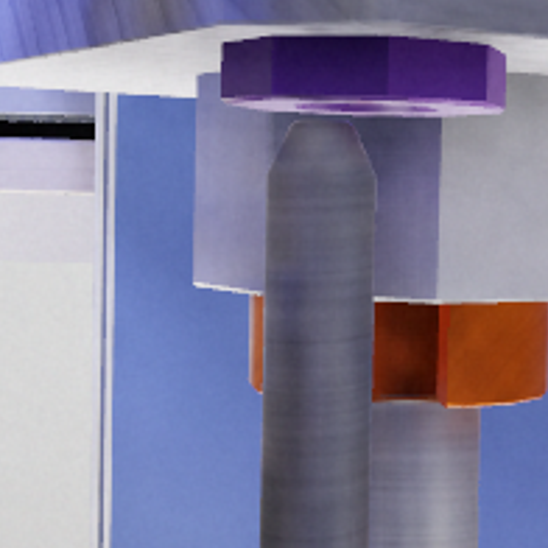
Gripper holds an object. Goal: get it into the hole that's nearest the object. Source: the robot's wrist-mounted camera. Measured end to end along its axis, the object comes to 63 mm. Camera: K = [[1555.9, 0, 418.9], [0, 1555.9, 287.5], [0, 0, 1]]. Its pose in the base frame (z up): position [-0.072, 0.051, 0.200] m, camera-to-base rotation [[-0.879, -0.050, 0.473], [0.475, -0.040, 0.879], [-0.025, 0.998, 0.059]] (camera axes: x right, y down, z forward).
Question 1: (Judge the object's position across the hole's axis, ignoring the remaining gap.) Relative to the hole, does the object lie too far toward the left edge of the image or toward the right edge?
It lies too far toward the left edge.
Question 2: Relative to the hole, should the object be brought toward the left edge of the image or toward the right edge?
It should be brought toward the right edge.
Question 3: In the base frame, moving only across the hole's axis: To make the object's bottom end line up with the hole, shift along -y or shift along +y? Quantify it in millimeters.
7.2 mm +y
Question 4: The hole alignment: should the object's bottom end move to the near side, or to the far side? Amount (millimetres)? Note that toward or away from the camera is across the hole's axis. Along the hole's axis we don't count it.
Can't tell exactly from this view: probably between 2.0 mm to the near side and 12.0 mm to the far side. A closer look or another angle would help.
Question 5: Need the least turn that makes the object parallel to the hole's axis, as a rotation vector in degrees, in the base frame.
[-1, 1, 0]
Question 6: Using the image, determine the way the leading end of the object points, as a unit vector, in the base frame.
[0.01, 0.02, -1.00]
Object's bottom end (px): (322, 120)
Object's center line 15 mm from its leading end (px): (318, 356)
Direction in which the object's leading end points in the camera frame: [0.02, -1.00, -0.04]
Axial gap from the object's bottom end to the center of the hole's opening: 1.2 mm
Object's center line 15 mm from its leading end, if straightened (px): (317, 355)
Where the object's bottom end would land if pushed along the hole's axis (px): (323, 101)
